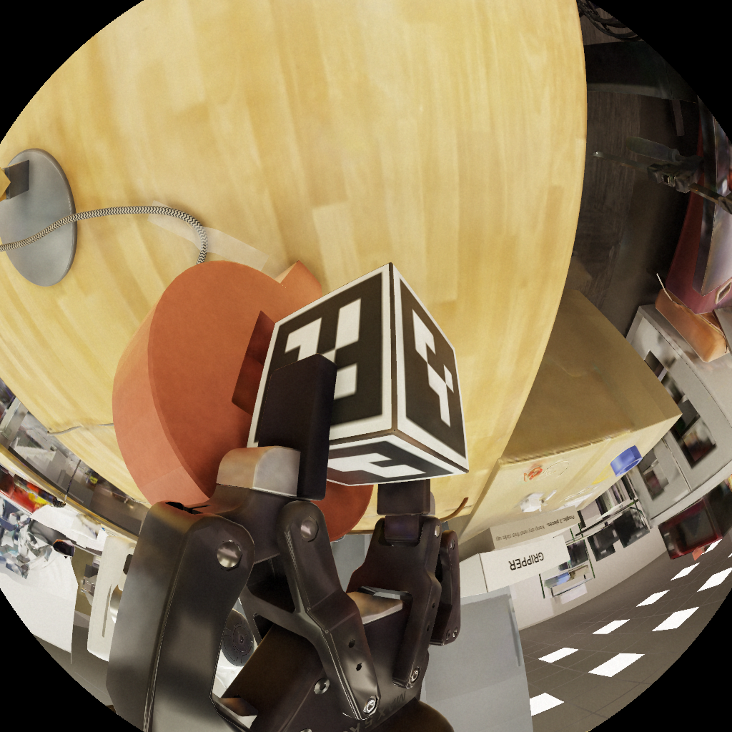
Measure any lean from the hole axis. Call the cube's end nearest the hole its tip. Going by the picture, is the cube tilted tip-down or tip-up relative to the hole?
tip-up

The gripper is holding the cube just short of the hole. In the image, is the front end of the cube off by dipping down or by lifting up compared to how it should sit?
up

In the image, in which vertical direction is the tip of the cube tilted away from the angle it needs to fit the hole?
Up

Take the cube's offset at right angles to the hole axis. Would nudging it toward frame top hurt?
No

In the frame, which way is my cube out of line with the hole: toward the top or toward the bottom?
bottom

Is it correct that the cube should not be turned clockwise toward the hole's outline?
No

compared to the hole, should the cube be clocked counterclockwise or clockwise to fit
clockwise

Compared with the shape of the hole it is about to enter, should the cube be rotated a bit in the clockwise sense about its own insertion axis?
Yes

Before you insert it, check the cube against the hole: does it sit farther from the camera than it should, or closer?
Closer

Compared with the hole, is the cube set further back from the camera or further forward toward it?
Further forward

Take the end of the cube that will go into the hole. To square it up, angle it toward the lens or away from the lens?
Toward the lens

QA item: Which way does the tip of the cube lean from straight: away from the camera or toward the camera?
The tip leans 11° away from the camera.

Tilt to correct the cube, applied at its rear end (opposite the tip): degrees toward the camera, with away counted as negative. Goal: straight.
-11°
